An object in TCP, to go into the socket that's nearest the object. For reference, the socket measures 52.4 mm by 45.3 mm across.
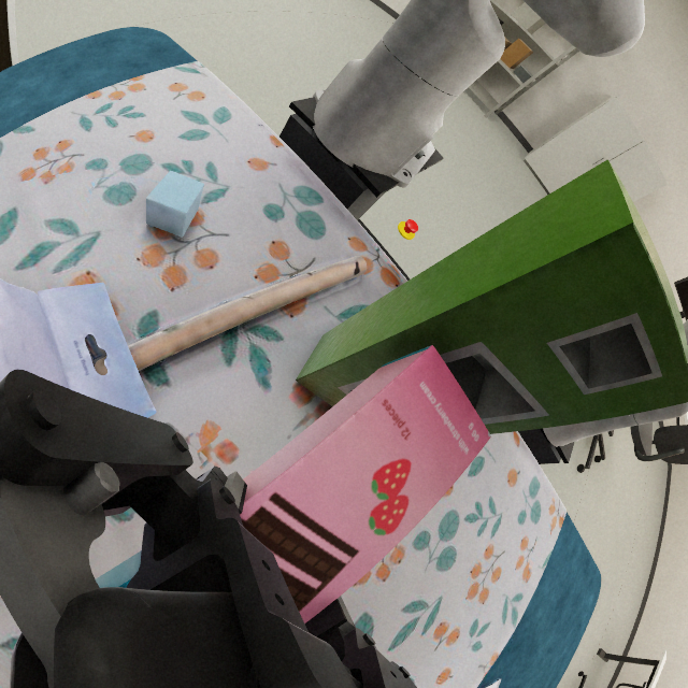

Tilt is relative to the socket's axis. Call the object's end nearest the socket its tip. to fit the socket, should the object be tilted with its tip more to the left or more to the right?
left
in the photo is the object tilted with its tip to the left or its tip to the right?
right
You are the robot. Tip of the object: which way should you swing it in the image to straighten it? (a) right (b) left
b
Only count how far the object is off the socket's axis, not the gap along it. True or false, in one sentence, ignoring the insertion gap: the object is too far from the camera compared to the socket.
False, it is not too far from the camera.
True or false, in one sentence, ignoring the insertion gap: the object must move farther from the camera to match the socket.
True, it must move farther from the camera.
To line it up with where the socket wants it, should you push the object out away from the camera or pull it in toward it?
Push out
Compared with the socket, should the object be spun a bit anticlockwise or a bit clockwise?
clockwise
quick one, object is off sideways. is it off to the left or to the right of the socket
to the left
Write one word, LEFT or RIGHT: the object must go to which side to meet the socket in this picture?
RIGHT
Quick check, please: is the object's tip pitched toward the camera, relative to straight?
No
